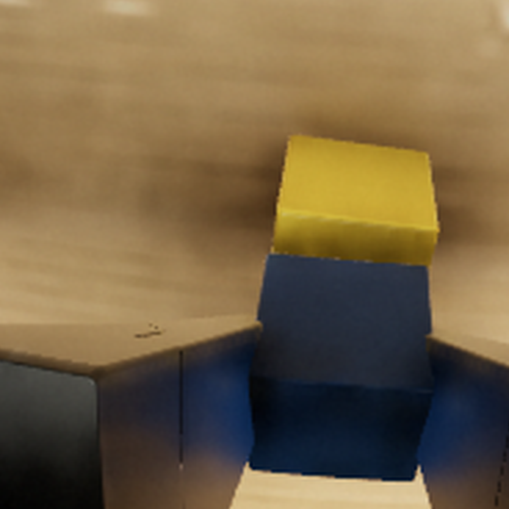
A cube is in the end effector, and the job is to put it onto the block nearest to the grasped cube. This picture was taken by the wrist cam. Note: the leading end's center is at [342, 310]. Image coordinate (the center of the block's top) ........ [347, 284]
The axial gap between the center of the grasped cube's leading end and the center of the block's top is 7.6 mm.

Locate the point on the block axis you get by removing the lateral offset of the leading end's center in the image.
[347, 312]
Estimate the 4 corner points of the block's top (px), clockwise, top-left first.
[275, 209], [441, 230], [411, 348], [262, 330]
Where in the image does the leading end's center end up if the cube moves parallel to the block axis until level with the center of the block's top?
[343, 282]
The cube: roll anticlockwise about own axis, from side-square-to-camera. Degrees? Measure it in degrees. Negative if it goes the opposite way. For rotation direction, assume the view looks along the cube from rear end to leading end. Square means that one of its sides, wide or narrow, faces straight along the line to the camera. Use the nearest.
-2
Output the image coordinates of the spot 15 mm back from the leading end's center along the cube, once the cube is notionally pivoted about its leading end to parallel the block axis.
[340, 374]
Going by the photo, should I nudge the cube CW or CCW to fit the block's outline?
Nudge it 3° CW.
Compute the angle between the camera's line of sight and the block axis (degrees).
39
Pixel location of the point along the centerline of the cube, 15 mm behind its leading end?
[339, 379]
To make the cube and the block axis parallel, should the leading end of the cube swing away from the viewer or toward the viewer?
Away
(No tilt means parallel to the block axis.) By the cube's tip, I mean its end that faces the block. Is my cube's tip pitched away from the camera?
No.
